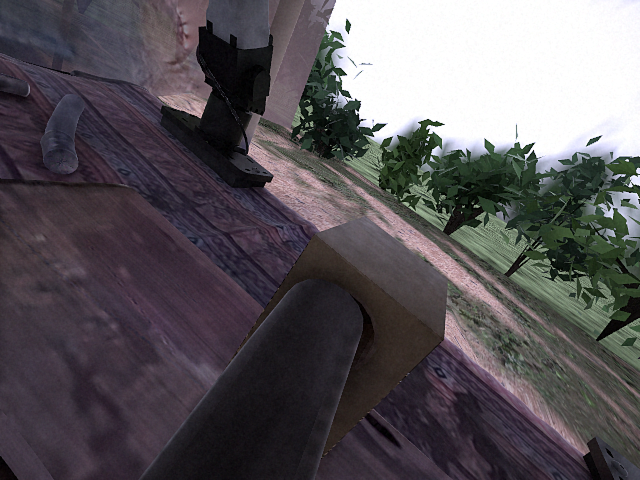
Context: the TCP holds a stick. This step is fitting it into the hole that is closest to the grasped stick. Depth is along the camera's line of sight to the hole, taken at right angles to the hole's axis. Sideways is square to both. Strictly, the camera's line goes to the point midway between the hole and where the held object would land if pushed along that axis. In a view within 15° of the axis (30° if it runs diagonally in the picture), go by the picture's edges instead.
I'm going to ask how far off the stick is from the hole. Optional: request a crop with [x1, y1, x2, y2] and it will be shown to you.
[140, 110, 510, 480]
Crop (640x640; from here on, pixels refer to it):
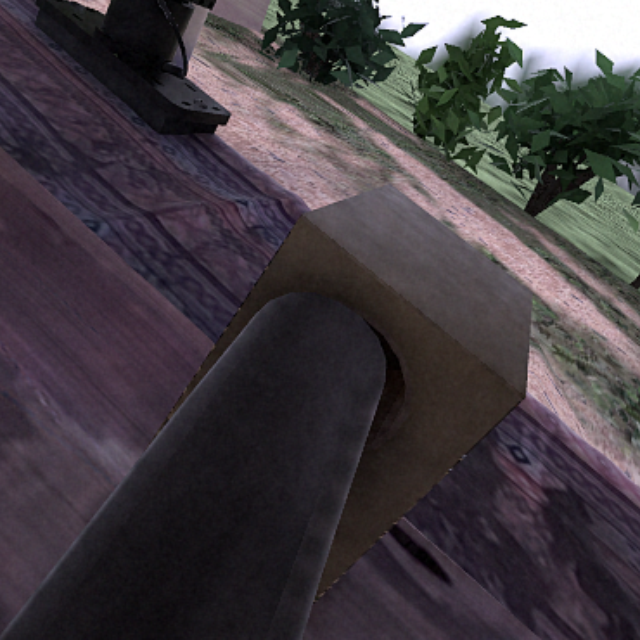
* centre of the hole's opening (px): (332,377)
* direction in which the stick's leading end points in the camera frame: [0.31, -0.37, 0.88]
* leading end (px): (314,356)
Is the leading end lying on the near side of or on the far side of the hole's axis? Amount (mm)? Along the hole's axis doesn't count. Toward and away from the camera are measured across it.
near side, 3.8 mm
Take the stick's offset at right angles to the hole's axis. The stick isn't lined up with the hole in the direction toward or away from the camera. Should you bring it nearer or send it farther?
Farther
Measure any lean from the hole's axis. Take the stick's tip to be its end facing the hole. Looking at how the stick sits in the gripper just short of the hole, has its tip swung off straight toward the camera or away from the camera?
Its tip has swung 6.7° toward the camera.
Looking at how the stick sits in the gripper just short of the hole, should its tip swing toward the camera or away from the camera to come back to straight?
Its tip should swing 6.7° away from the camera.
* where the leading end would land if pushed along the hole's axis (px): (326,344)
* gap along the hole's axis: 5.2 mm
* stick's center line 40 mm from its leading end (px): (182,605)
